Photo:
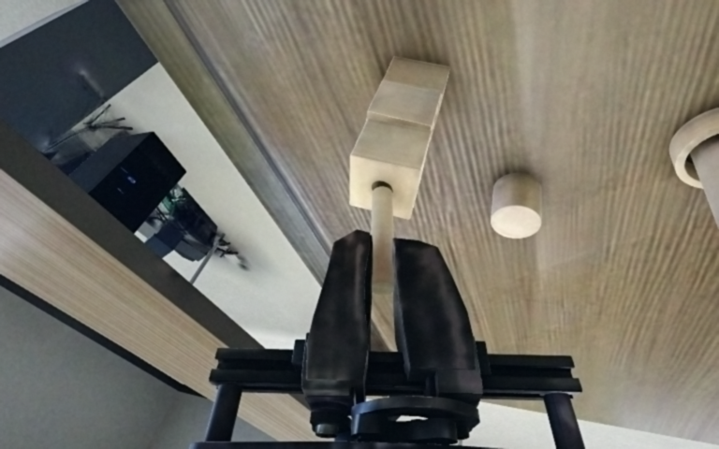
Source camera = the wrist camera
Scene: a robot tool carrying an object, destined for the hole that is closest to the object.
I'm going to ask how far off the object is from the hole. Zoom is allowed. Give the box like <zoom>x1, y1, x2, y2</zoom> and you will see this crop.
<zoom>340, 170, 450, 280</zoom>
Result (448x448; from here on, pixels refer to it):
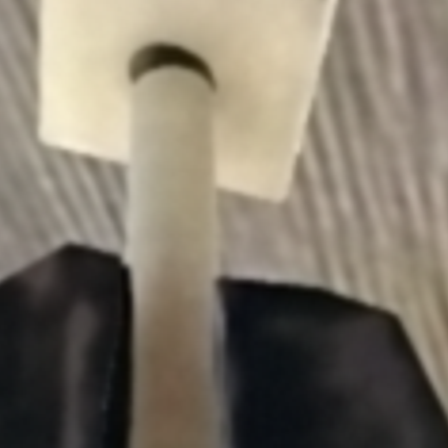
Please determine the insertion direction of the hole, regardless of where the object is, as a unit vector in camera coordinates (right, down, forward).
[0.28, -0.74, 0.61]
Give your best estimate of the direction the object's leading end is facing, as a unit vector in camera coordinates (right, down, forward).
[0.03, -0.76, 0.65]
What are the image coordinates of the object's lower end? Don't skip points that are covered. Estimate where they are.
(171, 94)
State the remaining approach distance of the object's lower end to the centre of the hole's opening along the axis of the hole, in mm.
2.6 mm
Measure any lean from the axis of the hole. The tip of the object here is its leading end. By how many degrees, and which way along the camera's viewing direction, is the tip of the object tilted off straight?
4° away from the camera
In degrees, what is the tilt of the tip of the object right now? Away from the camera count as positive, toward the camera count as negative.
+4°
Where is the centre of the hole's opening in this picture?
(171, 78)
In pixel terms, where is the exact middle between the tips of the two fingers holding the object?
(173, 342)
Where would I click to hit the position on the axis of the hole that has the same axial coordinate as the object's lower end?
(165, 95)
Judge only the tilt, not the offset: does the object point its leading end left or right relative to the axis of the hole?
Left
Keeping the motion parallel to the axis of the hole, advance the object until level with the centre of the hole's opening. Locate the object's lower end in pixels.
(177, 77)
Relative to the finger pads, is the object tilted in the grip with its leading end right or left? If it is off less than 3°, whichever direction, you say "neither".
neither
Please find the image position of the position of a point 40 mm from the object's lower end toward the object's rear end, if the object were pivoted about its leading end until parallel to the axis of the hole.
(59, 411)
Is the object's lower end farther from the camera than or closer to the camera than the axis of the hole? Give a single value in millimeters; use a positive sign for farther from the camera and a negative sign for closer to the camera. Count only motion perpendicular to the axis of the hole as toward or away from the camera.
-0.5
